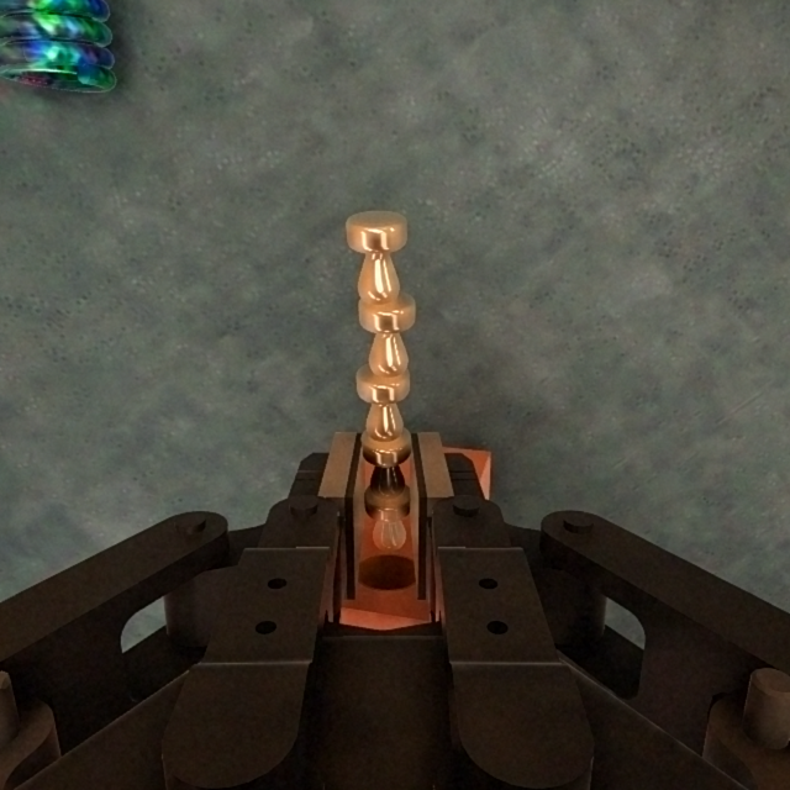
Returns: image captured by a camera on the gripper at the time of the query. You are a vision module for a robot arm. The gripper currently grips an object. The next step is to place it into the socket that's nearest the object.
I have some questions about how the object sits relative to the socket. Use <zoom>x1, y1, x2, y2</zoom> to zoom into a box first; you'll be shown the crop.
<zoom>210, 360, 490, 640</zoom>
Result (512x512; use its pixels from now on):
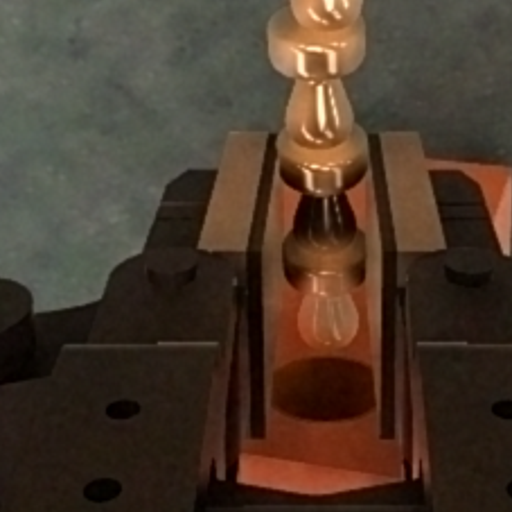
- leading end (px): (328, 335)
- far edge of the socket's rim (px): (326, 357)
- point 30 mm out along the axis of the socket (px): (325, 182)
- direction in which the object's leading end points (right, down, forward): [0.02, 0.85, 0.52]
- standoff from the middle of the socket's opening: 5.9 mm
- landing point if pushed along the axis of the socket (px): (328, 373)
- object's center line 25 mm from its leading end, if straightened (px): (327, 165)
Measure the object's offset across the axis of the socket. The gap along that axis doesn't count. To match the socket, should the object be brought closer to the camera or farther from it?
Closer
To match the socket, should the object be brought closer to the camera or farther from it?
Closer
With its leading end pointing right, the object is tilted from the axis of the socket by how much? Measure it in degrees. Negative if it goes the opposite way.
1
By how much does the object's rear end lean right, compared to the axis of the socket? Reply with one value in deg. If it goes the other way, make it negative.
-1
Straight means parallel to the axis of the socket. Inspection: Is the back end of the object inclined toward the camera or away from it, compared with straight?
The back end is inclined 14° toward the camera.
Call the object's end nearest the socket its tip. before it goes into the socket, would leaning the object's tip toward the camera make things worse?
no
